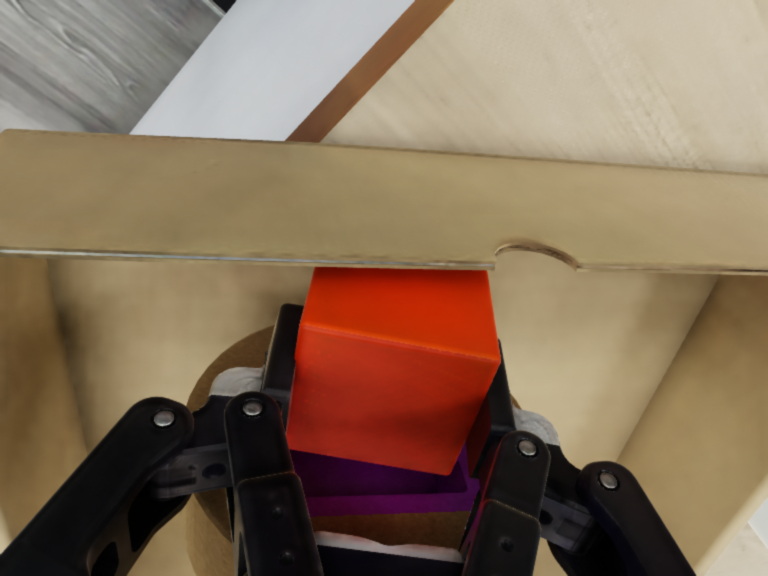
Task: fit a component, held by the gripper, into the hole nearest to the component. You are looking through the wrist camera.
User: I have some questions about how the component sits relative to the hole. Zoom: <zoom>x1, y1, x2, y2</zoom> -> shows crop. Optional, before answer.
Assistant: <zoom>110, 186, 500, 576</zoom>
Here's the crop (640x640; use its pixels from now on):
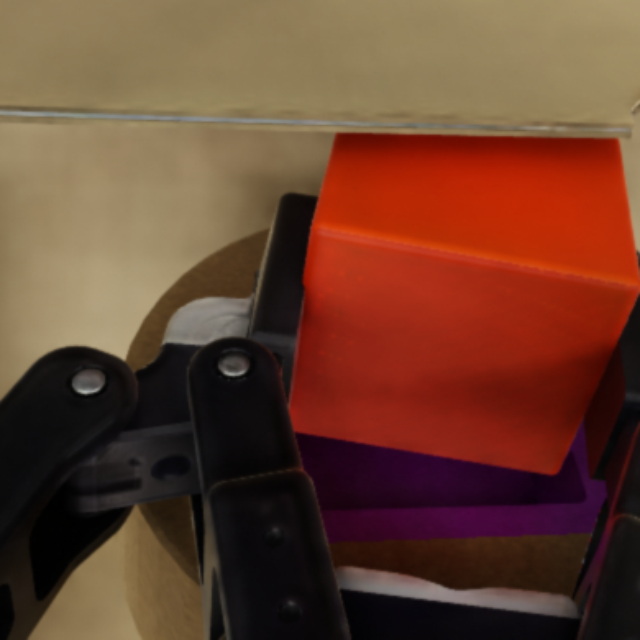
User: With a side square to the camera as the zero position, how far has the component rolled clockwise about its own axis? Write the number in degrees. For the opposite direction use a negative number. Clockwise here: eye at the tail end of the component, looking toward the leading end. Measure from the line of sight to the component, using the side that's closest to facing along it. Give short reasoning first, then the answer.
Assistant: Across its leading end, its midline runs from (304, 326) to (554, 371)
Square to the camera, that would run from (308, 315) to (553, 383)
So it's rolled about 7° anticlockwise
Answer: -7
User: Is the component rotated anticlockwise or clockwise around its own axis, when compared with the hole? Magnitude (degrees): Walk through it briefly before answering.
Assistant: Across its leading end, its midline runs from (304, 326) to (554, 371)
Matched to the hole, that would run from (302, 346) to (550, 351)
So it's rolled about 12° clockwise
Answer: 12° clockwise
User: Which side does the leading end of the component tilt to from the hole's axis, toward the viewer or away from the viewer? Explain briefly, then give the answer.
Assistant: If it were straight, the component would be seen about 46° from end-on
It's seen about 43° from end-on
Its tail end leans 46 - 43 = 3° toward the viewer, so its leading end points away from the viewer
Answer: away
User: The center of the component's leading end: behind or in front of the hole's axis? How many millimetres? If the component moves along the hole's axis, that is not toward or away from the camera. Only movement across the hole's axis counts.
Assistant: 5.4 mm behind
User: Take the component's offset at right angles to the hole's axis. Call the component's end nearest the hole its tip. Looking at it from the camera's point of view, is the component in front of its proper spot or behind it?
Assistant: behind
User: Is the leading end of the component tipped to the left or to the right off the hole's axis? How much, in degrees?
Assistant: 1° left
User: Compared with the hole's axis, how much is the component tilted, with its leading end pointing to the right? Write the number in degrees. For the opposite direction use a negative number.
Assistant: -1
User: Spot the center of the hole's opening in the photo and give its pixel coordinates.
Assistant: (423, 387)
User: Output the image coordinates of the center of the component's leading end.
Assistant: (430, 349)
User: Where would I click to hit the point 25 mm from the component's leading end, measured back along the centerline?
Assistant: (454, 259)
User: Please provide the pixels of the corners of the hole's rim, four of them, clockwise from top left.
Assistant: (282, 289), (522, 295), (589, 503), (289, 511)
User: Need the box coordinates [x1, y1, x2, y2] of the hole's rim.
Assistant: [282, 289, 589, 511]
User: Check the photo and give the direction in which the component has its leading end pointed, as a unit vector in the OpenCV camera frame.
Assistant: [-0.19, 0.78, 0.60]
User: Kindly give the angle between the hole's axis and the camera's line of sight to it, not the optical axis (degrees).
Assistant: 44
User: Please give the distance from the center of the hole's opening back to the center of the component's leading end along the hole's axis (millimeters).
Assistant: 5.5
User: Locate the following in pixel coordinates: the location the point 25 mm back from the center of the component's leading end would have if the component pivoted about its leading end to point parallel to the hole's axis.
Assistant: (452, 254)
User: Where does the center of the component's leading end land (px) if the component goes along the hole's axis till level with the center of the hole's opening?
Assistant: (426, 368)
